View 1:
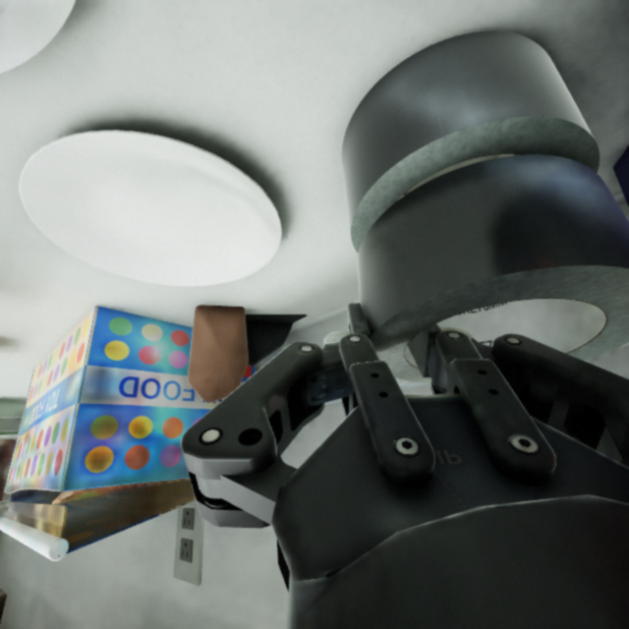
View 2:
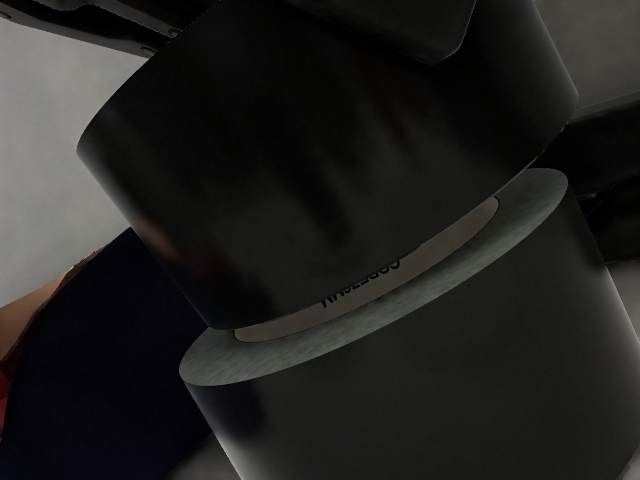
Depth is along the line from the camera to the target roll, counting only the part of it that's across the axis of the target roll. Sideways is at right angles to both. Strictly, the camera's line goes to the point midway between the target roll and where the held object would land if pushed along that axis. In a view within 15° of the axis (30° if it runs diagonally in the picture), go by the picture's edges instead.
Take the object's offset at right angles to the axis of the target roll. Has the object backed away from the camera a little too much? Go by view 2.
Yes
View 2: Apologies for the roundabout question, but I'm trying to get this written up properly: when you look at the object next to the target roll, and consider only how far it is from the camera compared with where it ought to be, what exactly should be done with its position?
Move it closer to the camera
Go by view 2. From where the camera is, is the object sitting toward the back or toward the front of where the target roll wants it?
back
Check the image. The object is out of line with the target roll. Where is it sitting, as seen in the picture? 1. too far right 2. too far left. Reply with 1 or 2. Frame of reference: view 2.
1
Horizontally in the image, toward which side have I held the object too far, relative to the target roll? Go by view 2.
The right.
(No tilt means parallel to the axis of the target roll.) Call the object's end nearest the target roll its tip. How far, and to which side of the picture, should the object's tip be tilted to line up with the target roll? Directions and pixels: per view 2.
5° to the left
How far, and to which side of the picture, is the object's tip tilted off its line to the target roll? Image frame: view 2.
5° to the right
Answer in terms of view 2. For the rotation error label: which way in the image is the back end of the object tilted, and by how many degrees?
Left, 5°
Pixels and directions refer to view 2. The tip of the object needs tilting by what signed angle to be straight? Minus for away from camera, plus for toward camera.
+5°
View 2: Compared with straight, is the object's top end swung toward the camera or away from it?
The top end is swung toward the camera.
